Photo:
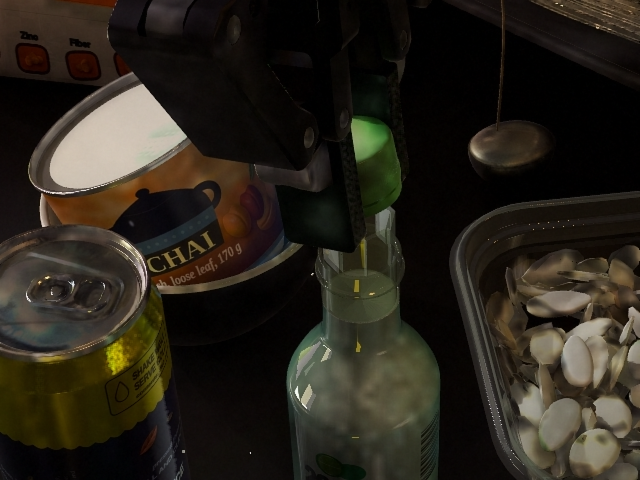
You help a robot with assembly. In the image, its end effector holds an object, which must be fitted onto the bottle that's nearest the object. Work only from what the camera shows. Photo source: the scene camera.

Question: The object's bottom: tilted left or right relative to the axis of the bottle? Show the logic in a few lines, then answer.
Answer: Bottom at (357, 192)
10 mm back along its center line: (350, 163)
If it were straight, that would be at (356, 164)
The difference has a component of 5.7 px left
At about 3.69 px/mm, that's 5.7 / 3.69 = 1.5 mm
Its rear end leans asin(1.5 / 10) = 9° that way, so its bottom points right
=> right

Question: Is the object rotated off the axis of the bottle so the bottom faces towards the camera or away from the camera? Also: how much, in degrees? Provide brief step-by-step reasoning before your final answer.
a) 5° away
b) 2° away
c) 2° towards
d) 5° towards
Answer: Bottom at (357, 192)
10 mm back along its center line: (350, 163)
If it were straight, that would be at (356, 164)
The difference has a component of 1.9 px away from the camera
At about 2.34 px/mm, that's 1.9 / 2.34 = 0.8 mm
Its rear end leans asin(0.8 / 10) = 5° that way, so its bottom points towards the camera
=> d

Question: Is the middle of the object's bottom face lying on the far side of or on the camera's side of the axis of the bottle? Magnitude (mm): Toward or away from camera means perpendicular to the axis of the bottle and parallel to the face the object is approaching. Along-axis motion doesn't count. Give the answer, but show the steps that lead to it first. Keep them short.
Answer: Bottom at (357, 192), bottle at (358, 216)
Gap along the axis ≈ 8.5 mm
Pushed straight on, it lands at (357, 215)
Its miss has a component of 1.1 px away from the camera
Scale that way ≈ 2.37 px/mm
Offset = 1.1 / 2.37 = 0.5 mm
=> 0.5 mm to the far side

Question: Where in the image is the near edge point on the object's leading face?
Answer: (357, 219)

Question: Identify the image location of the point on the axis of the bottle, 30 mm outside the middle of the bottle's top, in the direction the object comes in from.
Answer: (356, 131)

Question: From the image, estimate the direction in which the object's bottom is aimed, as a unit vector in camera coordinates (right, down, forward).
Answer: [0.19, 0.78, 0.60]

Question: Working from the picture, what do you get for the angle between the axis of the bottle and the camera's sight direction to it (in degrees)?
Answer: 49

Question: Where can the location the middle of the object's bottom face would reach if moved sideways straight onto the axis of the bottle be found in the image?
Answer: (357, 193)
